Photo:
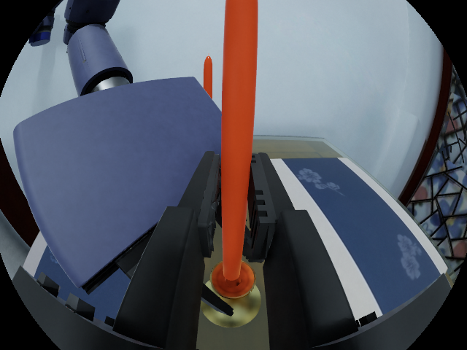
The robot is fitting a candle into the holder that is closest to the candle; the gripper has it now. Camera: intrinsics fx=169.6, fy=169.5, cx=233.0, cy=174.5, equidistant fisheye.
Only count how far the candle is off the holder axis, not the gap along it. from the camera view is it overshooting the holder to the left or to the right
to the left

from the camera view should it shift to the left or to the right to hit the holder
to the right

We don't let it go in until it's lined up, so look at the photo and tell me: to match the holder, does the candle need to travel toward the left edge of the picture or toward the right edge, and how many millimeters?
Toward the right edge, 1.3 mm

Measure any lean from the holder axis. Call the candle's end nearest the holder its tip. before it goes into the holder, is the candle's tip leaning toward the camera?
yes
